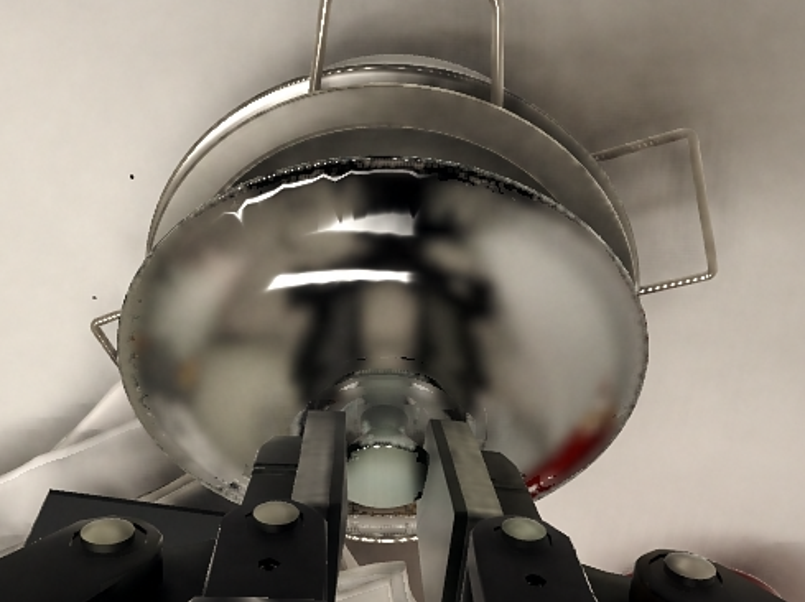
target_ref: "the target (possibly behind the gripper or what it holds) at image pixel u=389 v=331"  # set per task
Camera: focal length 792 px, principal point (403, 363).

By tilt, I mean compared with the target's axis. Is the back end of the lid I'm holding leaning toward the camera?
No.

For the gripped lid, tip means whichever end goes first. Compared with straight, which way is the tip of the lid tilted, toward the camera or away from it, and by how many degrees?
Toward the camera, 8°

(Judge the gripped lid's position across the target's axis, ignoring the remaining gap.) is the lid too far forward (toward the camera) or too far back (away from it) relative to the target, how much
too far back, 1.4 mm

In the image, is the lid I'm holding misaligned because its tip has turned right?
No

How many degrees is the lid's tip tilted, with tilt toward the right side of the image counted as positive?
-3°

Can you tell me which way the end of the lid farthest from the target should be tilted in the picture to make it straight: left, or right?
Left
